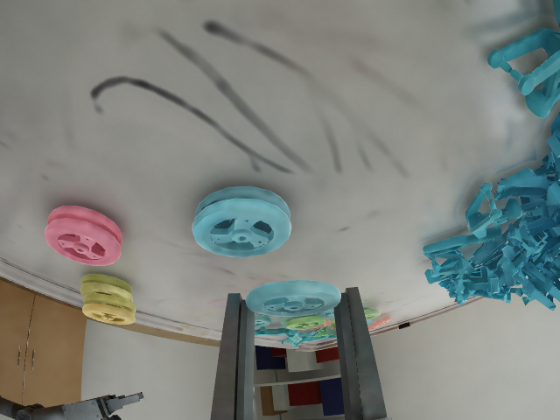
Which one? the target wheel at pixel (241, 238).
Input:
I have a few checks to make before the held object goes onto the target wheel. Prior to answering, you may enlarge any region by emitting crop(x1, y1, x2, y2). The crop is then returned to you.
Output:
crop(170, 90, 430, 350)
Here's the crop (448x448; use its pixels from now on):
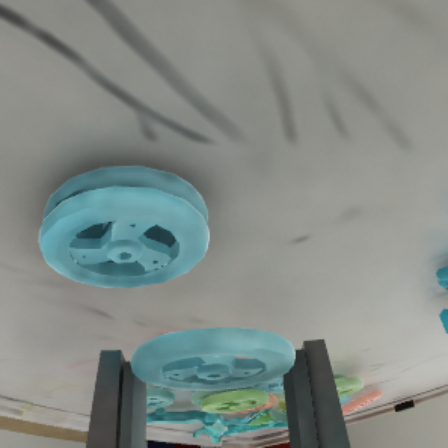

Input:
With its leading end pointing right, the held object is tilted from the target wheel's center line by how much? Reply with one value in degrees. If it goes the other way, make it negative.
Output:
4

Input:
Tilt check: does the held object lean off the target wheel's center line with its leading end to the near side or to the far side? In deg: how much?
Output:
0°

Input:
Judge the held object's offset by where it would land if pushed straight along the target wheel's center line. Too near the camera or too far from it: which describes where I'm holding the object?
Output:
Too far from it.

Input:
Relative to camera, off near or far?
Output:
Far
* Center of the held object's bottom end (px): x=212, y=350
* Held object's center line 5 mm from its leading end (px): x=213, y=376
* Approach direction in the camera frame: [-0.09, -0.82, 0.57]
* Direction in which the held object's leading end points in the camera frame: [-0.03, -0.83, 0.56]
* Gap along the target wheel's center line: 14 mm
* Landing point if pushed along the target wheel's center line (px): x=204, y=283
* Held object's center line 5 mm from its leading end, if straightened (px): x=215, y=375
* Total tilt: 4°
